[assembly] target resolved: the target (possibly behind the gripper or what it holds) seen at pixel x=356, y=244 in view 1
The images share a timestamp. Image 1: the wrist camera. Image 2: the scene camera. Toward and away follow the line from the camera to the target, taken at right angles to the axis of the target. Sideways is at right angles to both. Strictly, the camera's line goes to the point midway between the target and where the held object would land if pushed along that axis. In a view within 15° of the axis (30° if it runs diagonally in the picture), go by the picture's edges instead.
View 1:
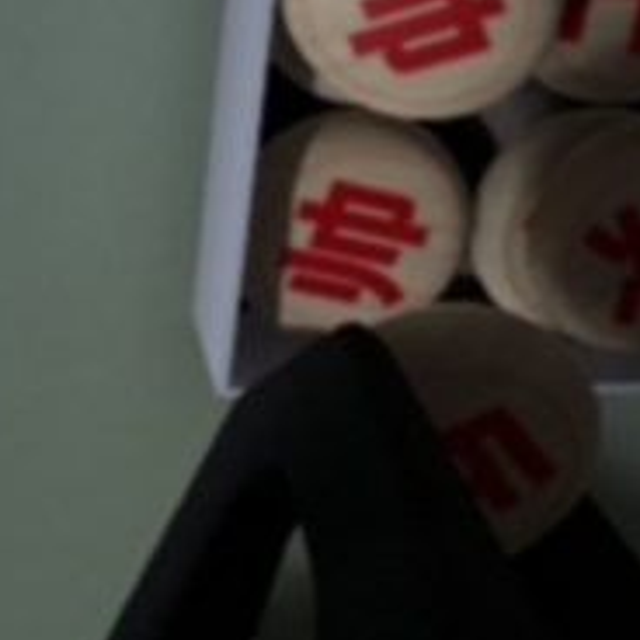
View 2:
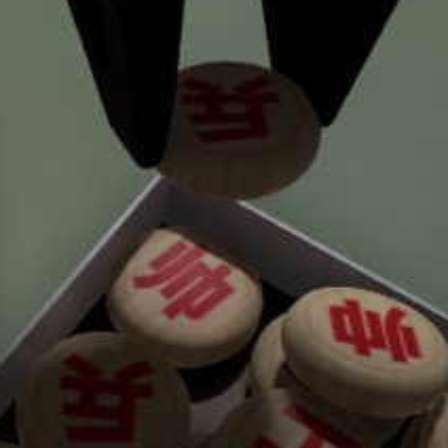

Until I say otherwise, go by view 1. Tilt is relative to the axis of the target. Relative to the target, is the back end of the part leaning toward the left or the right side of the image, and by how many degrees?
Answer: Toward the left side, 9 degrees
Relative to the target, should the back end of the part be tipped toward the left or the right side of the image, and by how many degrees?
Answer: Toward the right side, 9 degrees
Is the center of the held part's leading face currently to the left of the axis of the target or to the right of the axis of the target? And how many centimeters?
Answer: 0.0 cm
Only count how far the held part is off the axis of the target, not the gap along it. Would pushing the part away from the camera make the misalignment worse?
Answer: No
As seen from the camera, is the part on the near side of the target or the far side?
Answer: near
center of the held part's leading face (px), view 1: [437, 410]
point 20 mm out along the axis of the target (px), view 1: [405, 341]
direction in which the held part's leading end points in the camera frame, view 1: [-0.11, -0.56, 0.82]
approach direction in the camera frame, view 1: [-0.23, -0.45, 0.86]
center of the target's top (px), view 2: [186, 281]
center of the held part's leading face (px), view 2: [227, 149]
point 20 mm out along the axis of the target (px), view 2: [199, 210]
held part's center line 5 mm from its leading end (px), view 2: [229, 123]
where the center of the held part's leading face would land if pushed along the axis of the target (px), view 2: [201, 281]
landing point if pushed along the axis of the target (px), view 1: [345, 227]
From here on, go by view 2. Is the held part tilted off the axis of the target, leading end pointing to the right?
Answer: yes
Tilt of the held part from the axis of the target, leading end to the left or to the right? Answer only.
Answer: right
